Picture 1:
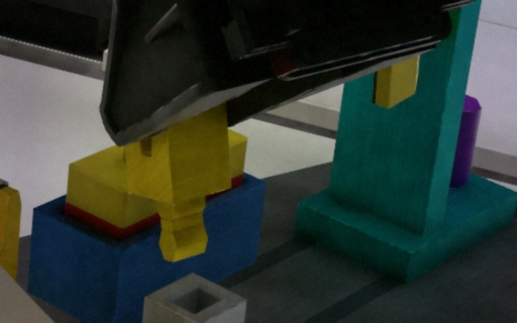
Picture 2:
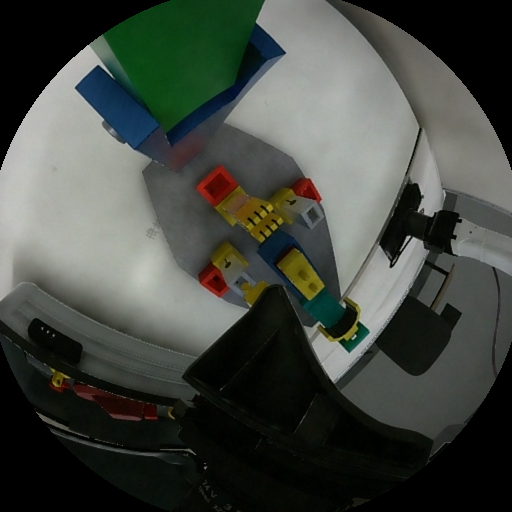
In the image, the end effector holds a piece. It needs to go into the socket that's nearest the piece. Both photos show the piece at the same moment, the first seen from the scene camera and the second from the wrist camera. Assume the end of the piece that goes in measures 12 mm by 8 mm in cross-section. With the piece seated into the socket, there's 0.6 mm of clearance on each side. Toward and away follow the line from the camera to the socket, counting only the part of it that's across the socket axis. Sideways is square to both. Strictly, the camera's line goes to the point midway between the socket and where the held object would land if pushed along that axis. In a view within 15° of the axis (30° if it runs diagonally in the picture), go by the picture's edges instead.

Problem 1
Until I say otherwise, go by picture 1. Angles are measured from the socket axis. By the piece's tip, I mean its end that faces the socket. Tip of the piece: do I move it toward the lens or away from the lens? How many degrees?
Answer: Away from the lens, 11°
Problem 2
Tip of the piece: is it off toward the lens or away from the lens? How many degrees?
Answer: Toward the lens, 11°
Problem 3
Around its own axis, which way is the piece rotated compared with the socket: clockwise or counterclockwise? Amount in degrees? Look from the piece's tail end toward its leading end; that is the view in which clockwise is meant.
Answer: clockwise, 11°
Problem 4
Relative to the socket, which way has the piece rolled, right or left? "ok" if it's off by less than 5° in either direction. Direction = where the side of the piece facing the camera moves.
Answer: left
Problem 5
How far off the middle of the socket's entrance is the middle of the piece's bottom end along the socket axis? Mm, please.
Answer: 14.4 mm
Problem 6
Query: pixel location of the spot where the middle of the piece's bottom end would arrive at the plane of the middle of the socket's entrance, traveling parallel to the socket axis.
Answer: (179, 299)
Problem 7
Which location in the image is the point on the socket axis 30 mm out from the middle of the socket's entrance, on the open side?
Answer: (206, 206)
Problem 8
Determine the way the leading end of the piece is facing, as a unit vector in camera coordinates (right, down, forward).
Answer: [0.06, 0.97, 0.26]
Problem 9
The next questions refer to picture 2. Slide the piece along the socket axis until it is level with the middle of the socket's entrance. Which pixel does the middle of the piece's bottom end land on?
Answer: (241, 280)
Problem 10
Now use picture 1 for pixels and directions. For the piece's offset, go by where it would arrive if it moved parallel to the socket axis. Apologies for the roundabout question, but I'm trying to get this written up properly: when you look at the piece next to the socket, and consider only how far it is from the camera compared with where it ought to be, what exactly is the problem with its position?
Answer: It's too close to the camera
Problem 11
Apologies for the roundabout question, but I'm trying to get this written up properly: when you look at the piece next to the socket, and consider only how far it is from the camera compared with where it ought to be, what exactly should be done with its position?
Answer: Move it farther from the camera
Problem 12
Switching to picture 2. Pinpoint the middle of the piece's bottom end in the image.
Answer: (245, 288)
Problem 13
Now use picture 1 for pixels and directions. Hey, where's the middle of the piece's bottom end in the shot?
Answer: (184, 256)
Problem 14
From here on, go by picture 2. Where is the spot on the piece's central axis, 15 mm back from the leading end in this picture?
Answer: (255, 295)
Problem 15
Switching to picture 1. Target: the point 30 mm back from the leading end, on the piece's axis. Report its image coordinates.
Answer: (177, 155)
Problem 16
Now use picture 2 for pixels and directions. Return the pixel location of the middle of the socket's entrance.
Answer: (242, 284)
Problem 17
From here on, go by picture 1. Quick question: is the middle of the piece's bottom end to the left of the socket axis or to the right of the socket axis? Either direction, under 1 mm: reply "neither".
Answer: left
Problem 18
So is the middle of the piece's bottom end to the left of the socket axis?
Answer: yes
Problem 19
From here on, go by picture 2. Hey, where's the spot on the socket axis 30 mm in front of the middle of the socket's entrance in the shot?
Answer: (253, 303)
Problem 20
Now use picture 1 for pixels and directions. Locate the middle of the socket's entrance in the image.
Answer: (196, 297)
